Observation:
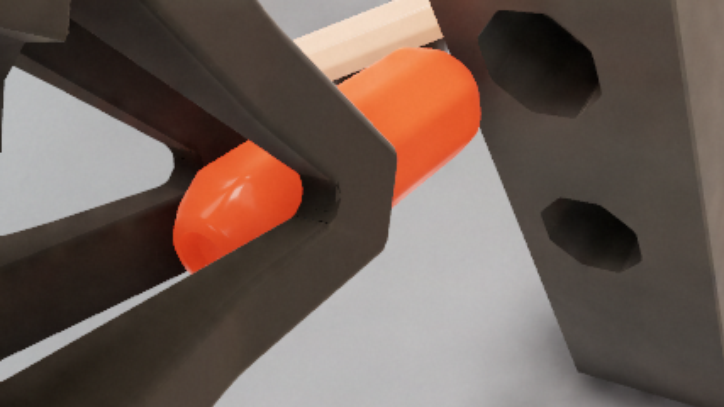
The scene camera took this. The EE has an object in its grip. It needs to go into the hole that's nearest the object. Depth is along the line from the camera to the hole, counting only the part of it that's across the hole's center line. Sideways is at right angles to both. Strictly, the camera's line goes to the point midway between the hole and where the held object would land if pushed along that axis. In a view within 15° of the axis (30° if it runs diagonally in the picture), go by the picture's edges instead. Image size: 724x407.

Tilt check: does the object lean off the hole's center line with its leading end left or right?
right
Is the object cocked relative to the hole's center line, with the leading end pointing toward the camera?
no
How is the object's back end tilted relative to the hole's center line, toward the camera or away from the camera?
toward
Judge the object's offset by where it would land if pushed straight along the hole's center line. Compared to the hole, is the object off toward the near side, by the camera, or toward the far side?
Toward the far side, 9 mm.
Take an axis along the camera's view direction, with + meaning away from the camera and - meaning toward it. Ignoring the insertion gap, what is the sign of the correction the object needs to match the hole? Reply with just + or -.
-
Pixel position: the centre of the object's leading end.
[450, 87]
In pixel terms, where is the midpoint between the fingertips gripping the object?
[328, 186]
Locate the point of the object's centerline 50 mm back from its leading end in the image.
[233, 242]
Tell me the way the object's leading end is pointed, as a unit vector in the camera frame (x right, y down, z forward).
[0.48, -0.56, 0.68]
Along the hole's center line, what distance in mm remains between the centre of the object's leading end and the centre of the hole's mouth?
7 mm
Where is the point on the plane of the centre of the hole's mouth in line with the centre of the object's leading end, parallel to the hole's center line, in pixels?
[470, 60]
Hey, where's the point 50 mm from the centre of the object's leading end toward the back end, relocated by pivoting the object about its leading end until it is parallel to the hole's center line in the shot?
[278, 328]
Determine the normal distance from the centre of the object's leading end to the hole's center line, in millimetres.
13 mm
